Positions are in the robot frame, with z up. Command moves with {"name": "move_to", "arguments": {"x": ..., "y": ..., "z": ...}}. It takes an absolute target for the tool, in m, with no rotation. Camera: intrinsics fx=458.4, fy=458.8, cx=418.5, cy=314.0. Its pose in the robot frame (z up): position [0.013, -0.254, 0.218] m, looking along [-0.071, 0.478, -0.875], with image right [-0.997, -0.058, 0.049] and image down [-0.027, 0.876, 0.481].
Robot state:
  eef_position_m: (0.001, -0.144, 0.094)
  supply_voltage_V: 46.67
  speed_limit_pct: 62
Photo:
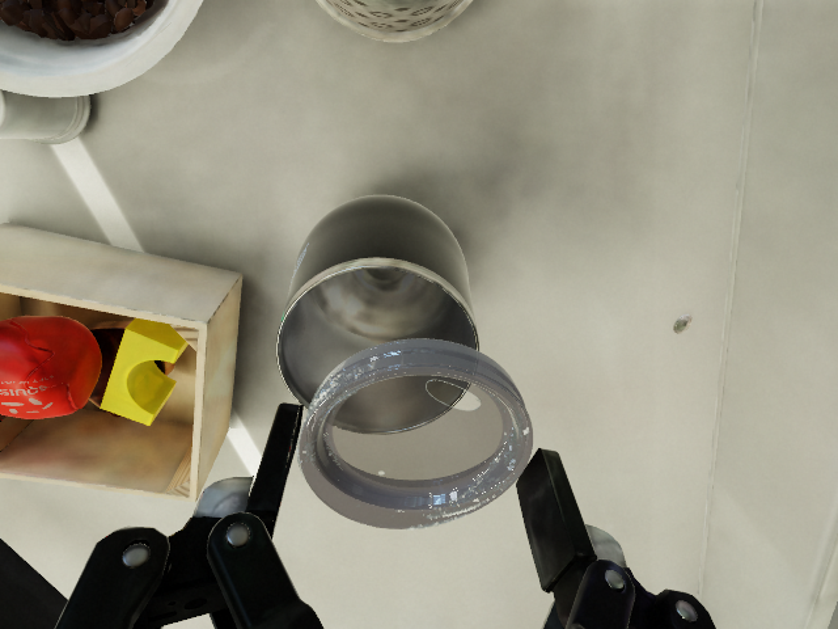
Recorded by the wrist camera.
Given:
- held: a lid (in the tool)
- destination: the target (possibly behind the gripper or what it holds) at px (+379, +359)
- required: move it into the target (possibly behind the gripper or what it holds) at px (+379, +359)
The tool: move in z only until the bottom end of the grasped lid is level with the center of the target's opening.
{"name": "move_to", "arguments": {"x": 0.001, "y": -0.144, "z": 0.070}}
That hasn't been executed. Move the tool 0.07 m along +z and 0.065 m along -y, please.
{"name": "move_to", "arguments": {"x": 0.001, "y": -0.209, "z": 0.164}}
